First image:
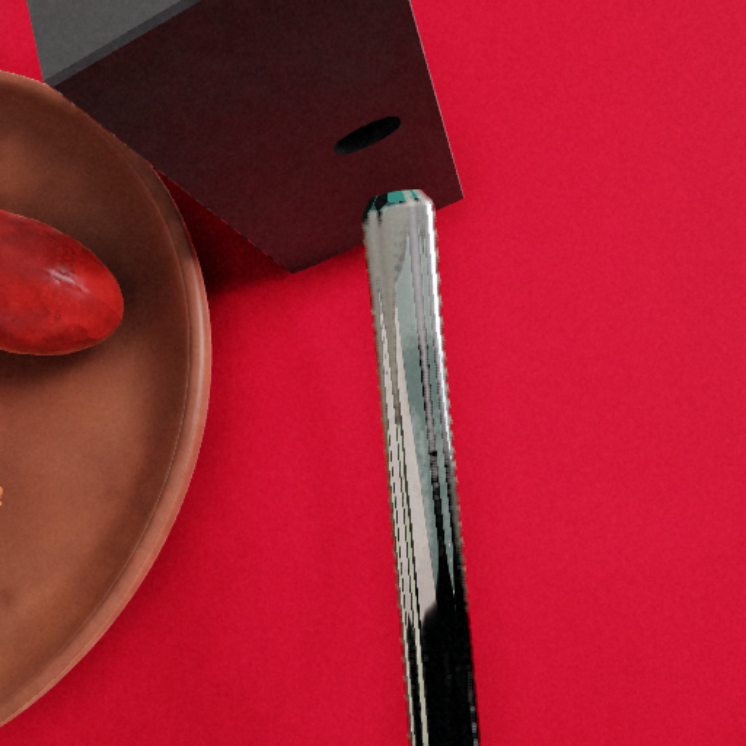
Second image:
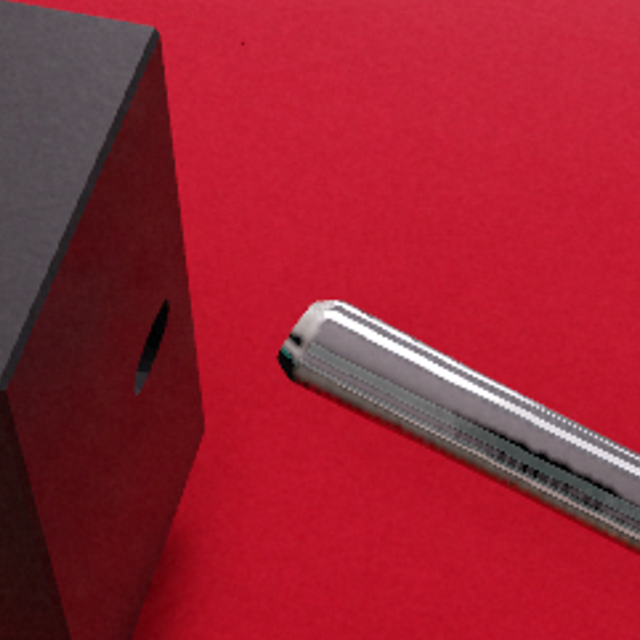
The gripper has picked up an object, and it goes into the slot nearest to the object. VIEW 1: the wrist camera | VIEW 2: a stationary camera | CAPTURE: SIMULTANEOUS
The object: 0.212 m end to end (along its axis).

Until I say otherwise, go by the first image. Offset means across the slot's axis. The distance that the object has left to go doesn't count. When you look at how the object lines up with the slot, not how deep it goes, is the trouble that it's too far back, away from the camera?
No
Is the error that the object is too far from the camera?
No
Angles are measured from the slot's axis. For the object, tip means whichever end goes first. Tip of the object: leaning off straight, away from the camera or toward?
Toward
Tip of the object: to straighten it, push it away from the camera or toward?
Away
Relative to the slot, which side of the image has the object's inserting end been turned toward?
Right
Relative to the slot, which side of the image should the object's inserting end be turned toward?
Left
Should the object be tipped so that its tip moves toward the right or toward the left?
Its tip should move toward the left.
